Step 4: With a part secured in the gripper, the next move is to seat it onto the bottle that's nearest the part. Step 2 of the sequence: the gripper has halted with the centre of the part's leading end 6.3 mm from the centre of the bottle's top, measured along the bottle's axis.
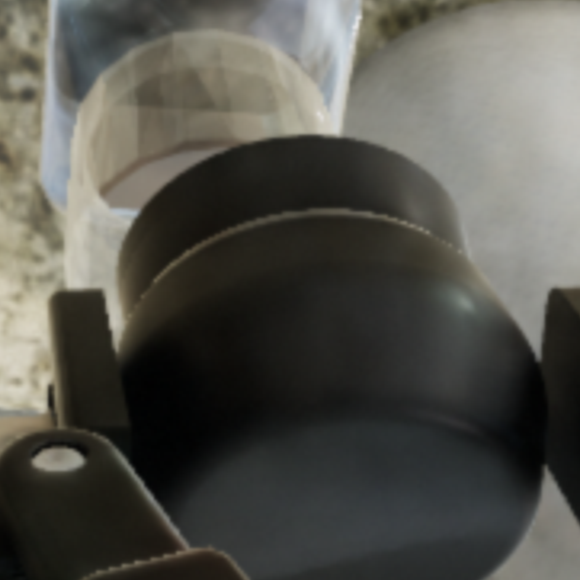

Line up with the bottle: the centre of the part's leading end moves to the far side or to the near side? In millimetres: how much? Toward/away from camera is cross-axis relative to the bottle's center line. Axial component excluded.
4.1 mm to the far side
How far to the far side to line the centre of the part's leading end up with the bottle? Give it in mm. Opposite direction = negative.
4.1
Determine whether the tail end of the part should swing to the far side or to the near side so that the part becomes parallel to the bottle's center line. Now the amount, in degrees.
11.1° to the near side
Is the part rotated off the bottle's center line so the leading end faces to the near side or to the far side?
near side
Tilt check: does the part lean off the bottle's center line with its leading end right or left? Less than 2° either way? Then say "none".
none
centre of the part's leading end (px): [289, 269]
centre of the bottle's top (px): [217, 280]
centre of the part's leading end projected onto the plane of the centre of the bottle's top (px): [284, 245]
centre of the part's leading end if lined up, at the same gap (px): [220, 305]
